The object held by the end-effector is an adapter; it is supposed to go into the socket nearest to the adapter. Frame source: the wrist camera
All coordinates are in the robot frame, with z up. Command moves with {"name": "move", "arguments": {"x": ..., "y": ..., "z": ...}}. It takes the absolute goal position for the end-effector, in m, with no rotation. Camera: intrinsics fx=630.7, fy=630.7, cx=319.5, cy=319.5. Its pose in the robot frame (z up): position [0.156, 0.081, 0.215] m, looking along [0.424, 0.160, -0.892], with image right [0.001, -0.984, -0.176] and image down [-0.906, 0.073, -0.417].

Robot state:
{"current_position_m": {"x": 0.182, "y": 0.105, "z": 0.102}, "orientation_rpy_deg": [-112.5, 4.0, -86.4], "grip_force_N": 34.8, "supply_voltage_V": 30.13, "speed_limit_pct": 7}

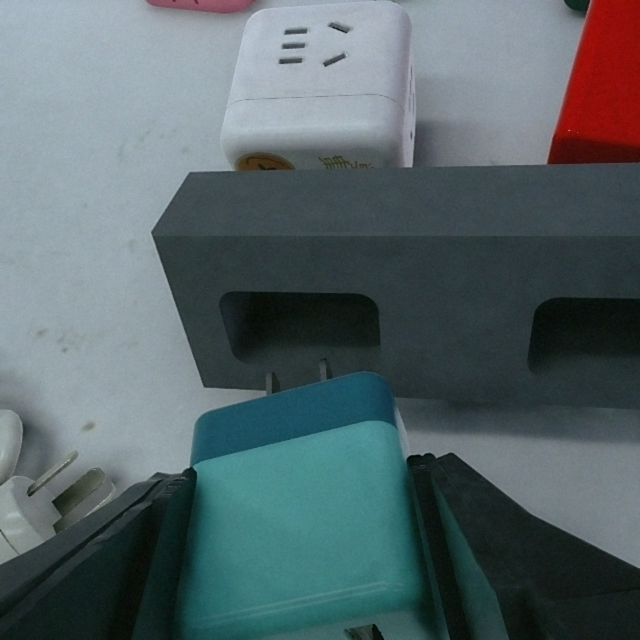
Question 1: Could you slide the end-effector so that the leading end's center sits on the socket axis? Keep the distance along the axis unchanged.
{"name": "move", "arguments": {"x": 0.179, "y": 0.110, "z": 0.094}}
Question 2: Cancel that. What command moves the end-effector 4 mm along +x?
{"name": "move", "arguments": {"x": 0.186, "y": 0.105, "z": 0.102}}
